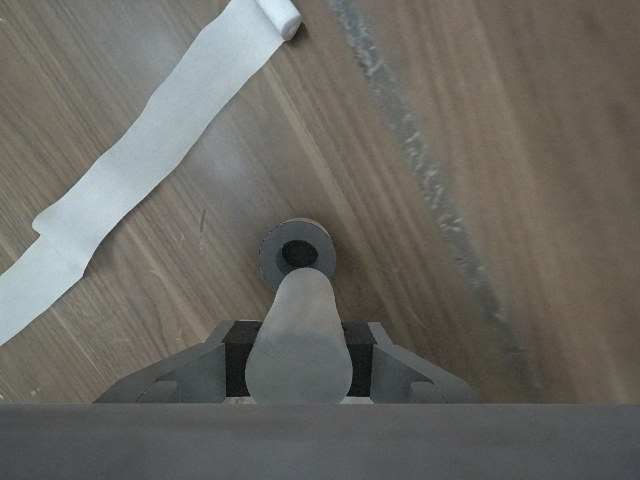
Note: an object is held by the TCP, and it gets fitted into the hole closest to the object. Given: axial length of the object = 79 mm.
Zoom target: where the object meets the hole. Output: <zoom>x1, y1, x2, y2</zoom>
<zoom>210, 180, 460, 430</zoom>
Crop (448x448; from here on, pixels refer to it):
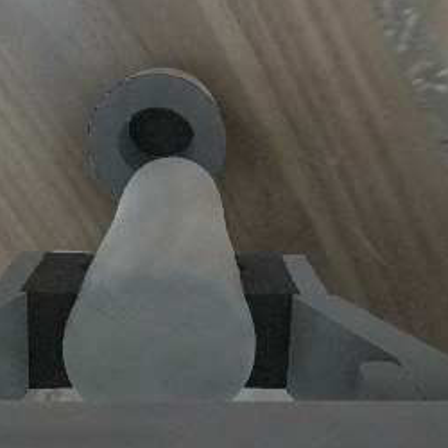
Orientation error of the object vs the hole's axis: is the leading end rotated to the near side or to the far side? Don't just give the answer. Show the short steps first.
If it were straight, the object would be seen about 20° from end-on
It's seen about 18° from end-on
Its tail end leans 20 - 18 = 2° to the near side, so its leading end points to the far side
Answer: Far side
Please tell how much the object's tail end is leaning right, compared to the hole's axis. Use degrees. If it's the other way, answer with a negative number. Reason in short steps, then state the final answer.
Leading end at (172, 197)
50 mm back along its center line: (166, 265)
If it were straight, that would be at (163, 274)
The difference has a component of 1.1 px right
At about 4.41 px/mm, that's 1.1 / 4.41 = 0.2 mm
Its tail end leans asin(0.2 / 50) = 0° that way
Answer: 0
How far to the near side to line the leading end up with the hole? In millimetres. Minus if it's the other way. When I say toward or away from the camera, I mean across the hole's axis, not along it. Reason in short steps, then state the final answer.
Leading end at (172, 197), hole at (156, 142)
Gap along the axis ≈ 33.7 mm
Pushed straight in, it lands at (175, 169)
Its miss has a component of 22.1 px to the far side
Scale that way ≈ 2.32 px/mm
Offset = 22.1 / 2.32 = 9.5 mm
Answer: 9.5
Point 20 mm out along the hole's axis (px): (152, 155)
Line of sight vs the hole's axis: 14°
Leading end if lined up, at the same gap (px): (149, 165)
